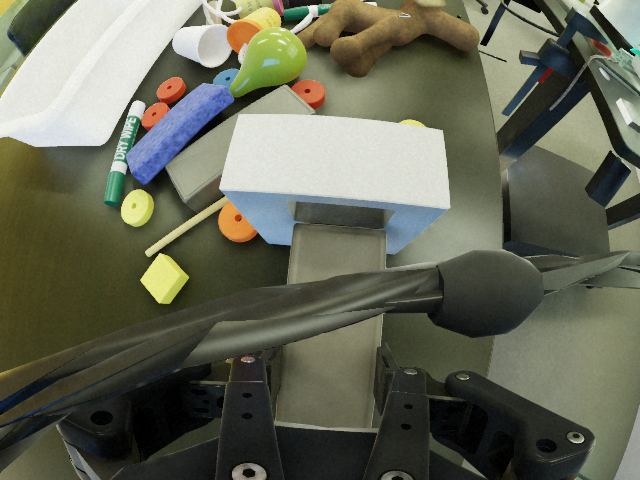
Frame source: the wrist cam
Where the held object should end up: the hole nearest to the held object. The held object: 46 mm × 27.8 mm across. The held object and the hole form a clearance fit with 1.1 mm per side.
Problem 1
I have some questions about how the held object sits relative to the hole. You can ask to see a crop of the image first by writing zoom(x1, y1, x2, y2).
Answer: zoom(190, 140, 520, 470)
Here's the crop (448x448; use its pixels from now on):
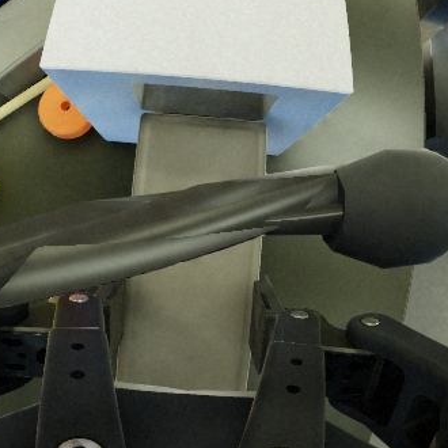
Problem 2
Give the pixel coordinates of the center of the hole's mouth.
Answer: [203, 103]
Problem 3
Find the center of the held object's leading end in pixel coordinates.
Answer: [202, 126]
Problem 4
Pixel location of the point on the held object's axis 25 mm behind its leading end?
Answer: [197, 189]
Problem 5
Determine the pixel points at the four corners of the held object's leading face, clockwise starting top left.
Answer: [141, 110], [267, 121], [252, 139], [147, 130]
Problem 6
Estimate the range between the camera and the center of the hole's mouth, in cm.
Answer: 13.5 cm
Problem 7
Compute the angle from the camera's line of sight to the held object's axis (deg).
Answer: 75
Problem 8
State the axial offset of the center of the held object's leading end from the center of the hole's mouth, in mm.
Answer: 4
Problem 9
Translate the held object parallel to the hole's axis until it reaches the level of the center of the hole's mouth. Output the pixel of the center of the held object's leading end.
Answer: [203, 115]
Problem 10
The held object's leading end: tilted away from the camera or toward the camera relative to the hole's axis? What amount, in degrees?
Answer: 0°
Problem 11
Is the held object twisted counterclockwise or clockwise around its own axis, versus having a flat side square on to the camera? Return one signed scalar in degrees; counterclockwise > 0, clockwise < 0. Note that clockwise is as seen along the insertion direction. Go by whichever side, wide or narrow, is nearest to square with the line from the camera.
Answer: -3
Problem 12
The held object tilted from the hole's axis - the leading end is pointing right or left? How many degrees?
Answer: 1° left
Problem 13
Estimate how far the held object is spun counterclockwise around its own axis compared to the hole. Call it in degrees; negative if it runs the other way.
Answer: -1
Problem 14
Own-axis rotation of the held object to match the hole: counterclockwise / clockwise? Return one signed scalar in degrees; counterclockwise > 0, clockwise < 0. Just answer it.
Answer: 1
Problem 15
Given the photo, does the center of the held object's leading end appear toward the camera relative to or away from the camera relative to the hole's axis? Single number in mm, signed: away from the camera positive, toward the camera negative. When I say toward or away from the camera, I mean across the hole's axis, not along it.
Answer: 15
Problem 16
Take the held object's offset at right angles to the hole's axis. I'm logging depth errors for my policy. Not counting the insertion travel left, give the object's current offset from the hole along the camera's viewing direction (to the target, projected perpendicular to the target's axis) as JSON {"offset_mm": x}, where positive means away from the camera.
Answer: {"offset_mm": 15}
